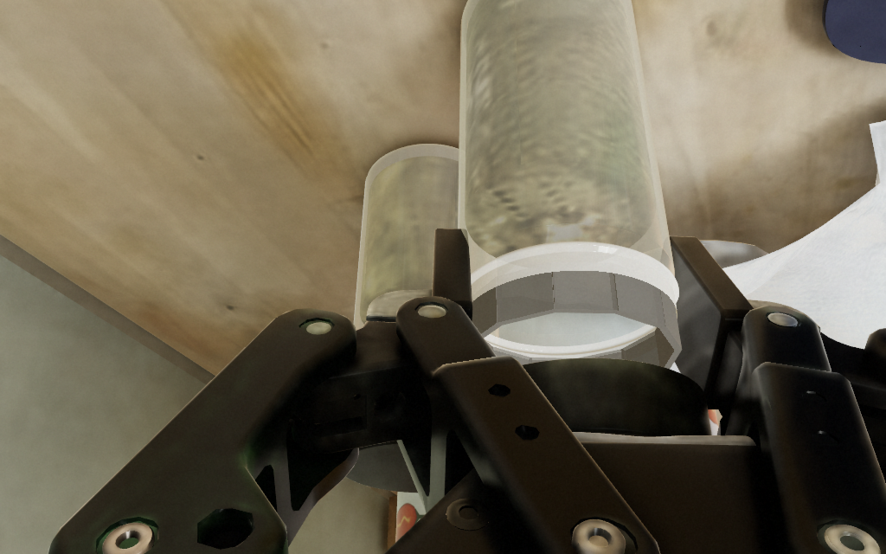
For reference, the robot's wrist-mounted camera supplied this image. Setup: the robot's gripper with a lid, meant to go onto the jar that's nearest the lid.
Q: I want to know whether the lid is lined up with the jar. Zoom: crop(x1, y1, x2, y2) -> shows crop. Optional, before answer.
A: crop(340, 164, 730, 554)
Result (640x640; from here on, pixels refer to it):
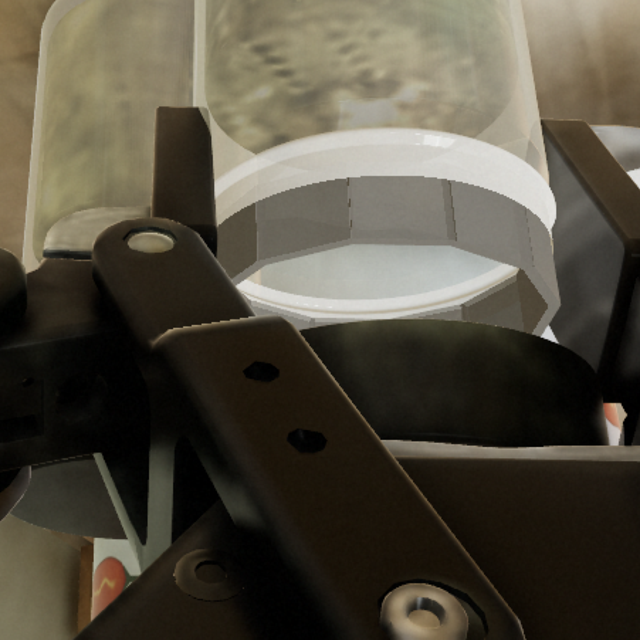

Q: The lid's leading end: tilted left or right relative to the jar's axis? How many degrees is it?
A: 1° right

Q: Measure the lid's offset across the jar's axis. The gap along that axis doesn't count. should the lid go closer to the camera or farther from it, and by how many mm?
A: closer to the camera, 1.8 mm

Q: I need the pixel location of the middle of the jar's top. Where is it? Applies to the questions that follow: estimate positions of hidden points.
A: (375, 323)

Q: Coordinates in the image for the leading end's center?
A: (384, 404)

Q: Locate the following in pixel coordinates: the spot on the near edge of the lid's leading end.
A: (377, 318)

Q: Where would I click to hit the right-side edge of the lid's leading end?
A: (599, 393)

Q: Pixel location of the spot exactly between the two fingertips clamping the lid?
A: (359, 172)

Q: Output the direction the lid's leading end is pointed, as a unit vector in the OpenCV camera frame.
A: [0.02, -0.86, 0.51]

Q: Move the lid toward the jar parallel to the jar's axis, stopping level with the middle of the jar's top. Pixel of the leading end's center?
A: (378, 329)
